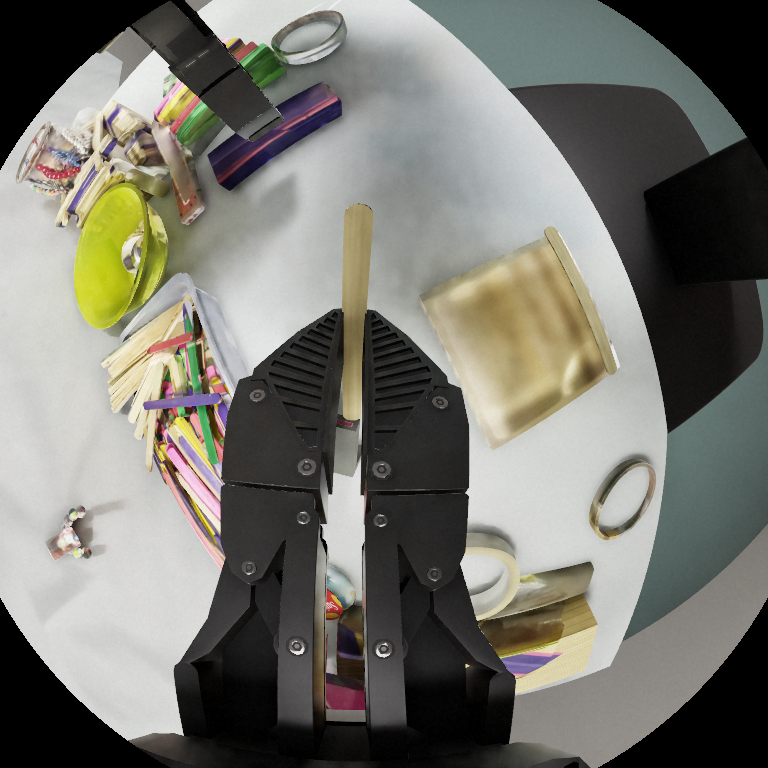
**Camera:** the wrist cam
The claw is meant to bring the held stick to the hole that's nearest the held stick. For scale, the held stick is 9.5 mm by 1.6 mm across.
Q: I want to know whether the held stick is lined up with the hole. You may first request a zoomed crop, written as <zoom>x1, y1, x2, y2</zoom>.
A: <zoom>290, 370, 390, 470</zoom>
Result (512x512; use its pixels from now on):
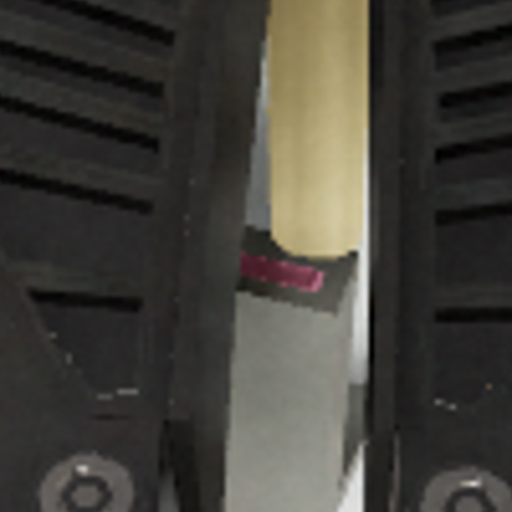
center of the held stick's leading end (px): (317, 251)
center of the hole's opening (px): (266, 269)
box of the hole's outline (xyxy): [216, 249, 317, 289]
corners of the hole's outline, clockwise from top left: (223, 249), (317, 271), (311, 289), (216, 266)
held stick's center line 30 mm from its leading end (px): (320, 53)
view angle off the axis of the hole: 41 degrees
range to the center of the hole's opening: 16.5 cm
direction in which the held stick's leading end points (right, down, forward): [-0.09, 0.69, 0.72]
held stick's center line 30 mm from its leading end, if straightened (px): (330, 37)
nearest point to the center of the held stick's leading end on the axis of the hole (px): (267, 263)
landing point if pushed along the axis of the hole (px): (316, 257)
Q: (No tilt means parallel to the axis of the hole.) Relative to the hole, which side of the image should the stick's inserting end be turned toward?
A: Left
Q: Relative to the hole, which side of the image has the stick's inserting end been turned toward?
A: Right
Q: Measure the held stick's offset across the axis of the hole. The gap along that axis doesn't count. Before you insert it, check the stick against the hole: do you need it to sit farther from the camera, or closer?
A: Closer
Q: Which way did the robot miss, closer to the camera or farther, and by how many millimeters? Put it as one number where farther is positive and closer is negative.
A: +1.9 mm
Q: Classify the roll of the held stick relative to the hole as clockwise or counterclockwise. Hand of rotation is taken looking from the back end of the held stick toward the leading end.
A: counterclockwise
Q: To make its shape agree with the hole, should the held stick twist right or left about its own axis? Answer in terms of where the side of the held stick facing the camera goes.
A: left
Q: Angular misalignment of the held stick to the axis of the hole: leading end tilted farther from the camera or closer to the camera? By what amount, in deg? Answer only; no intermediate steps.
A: farther, 4 degrees
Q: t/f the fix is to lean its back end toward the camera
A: false
